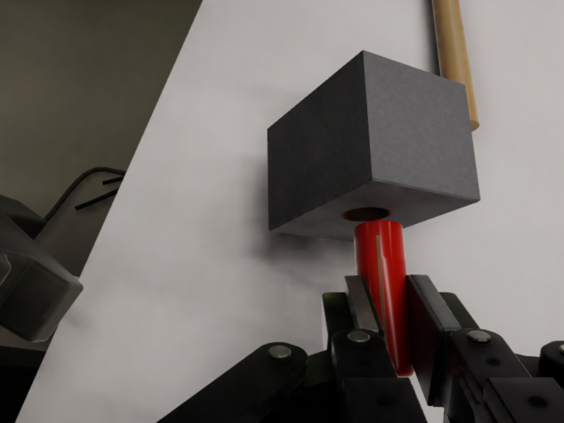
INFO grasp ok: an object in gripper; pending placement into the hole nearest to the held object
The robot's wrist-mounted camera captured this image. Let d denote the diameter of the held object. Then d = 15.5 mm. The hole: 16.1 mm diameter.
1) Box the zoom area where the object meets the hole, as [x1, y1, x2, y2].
[270, 130, 490, 350]
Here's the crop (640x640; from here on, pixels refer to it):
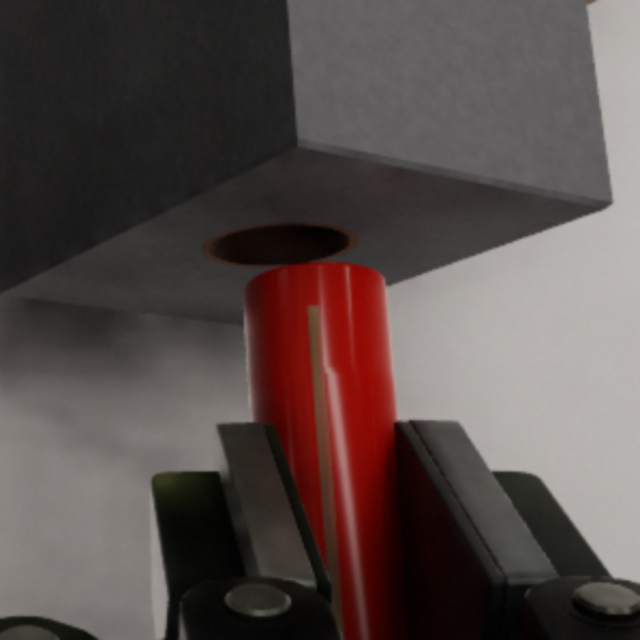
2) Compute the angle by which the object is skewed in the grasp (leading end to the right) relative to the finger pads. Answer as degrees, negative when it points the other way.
-1
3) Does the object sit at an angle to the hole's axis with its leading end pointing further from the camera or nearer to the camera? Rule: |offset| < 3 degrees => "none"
further
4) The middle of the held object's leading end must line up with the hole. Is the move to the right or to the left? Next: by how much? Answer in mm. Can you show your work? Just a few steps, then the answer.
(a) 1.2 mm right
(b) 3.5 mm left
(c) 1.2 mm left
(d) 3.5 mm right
Leading end at (313, 284), hole at (279, 245)
Gap along the axis ≈ 7.0 mm
Pushed straight in, it lands at (308, 224)
Its miss has a component of 31.1 px to the right
Scale that way ≈ 8.93 px/mm
Offset = 31.1 / 8.93 = 3.5 mm
=> b
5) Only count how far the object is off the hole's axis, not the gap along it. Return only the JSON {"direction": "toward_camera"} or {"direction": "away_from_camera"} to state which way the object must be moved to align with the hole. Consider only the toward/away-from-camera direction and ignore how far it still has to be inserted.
{"direction": "away_from_camera"}
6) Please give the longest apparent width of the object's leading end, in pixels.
143 px
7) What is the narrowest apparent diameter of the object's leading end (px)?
46 px
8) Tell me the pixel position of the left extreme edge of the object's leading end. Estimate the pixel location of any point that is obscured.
(242, 289)
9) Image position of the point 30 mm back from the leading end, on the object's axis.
(334, 558)
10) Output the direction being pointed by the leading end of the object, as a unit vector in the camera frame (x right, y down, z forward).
[-0.01, -0.93, 0.36]
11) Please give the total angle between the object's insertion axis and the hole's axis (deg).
4 degrees
